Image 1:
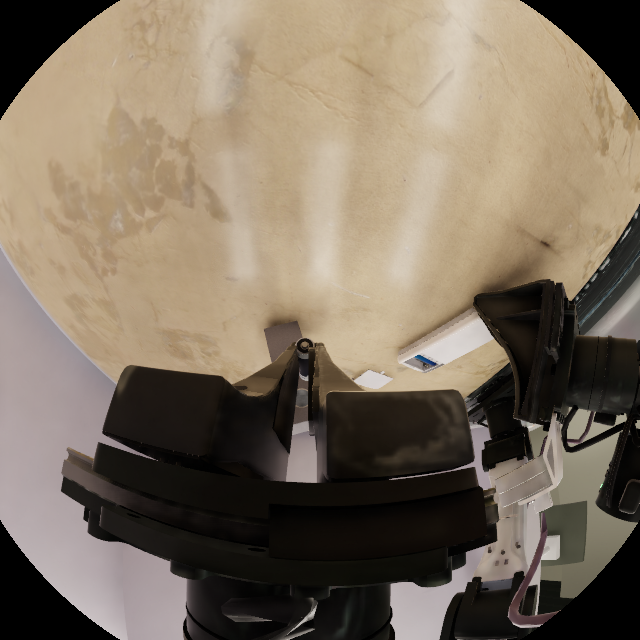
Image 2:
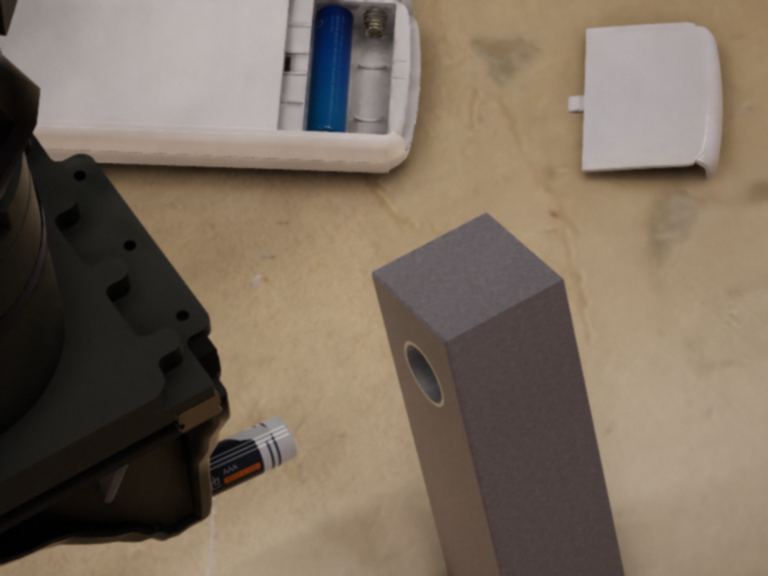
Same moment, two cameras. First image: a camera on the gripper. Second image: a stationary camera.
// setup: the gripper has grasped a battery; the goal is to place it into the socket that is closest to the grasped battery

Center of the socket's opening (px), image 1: (301,398)
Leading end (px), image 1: (307,374)
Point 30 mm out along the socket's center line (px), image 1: (299,382)
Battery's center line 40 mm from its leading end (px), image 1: (305,347)
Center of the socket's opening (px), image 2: (423,374)
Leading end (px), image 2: (286,436)
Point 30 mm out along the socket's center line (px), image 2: (307,436)
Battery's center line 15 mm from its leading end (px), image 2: (227,464)
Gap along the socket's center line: 32.4 mm
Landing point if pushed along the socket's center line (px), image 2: (411,370)
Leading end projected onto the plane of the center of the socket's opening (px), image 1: (308,392)
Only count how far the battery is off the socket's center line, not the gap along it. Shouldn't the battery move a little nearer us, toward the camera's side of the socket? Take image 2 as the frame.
Yes
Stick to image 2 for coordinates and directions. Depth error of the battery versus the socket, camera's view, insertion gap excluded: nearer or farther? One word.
farther
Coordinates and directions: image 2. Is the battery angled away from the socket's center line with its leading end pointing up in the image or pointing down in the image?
Down
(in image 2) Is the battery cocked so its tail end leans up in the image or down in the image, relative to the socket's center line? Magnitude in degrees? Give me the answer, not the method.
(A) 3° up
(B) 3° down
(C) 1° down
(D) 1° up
A
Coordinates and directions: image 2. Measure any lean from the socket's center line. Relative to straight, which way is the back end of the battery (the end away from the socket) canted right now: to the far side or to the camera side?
Camera side
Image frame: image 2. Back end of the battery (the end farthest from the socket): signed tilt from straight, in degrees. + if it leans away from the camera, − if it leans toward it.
-4°
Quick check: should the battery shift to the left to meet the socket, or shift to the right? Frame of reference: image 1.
It should shift to the left.
